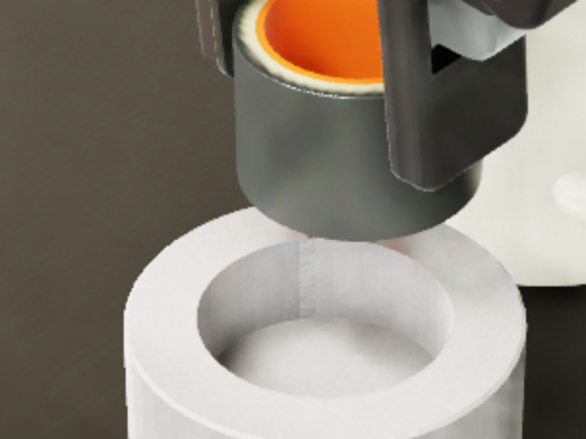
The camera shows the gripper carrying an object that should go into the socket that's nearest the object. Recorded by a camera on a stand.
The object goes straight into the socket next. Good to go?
No. Shift the object 5 mm left and 19 mm closer to the camera. Then push it straight in.
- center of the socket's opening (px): (324, 315)
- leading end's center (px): (359, 169)
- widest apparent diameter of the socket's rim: 257 px
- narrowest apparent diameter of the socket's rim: 159 px
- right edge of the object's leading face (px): (482, 168)
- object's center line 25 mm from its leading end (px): (359, 26)
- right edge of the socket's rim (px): (453, 315)
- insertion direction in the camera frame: [0.01, 0.80, 0.60]
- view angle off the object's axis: 54°
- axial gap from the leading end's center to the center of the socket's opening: 12 mm
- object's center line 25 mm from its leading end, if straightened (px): (360, 26)
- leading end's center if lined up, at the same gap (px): (324, 247)
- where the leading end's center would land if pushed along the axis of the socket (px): (359, 236)
